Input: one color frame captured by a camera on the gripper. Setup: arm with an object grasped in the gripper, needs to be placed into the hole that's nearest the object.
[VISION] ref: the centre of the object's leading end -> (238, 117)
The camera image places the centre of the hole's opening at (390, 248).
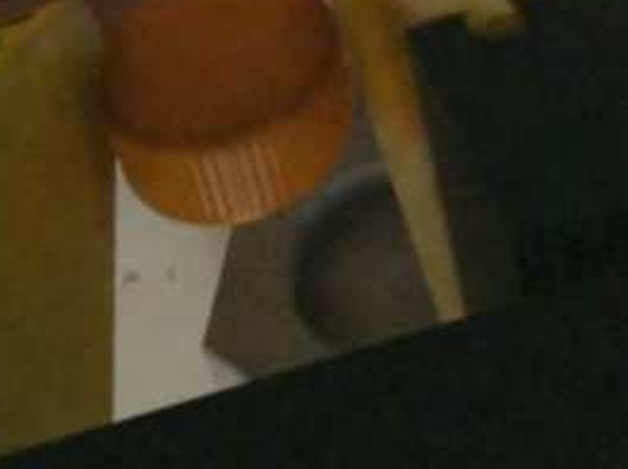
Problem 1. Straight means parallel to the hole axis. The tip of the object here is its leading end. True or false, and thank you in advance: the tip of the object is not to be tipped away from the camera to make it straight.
True
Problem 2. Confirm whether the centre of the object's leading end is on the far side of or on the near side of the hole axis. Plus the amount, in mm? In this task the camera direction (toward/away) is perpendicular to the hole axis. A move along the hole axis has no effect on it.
near side, 1.0 mm
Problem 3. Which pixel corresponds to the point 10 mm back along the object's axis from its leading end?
(220, 59)
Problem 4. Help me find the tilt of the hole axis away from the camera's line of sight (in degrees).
37°
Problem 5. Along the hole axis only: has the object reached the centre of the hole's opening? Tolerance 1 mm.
no
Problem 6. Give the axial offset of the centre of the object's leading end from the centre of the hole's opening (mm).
33.4 mm
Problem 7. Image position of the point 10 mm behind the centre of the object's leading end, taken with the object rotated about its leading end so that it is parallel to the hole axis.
(218, 57)
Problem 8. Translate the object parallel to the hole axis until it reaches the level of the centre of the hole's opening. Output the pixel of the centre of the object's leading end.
(292, 289)
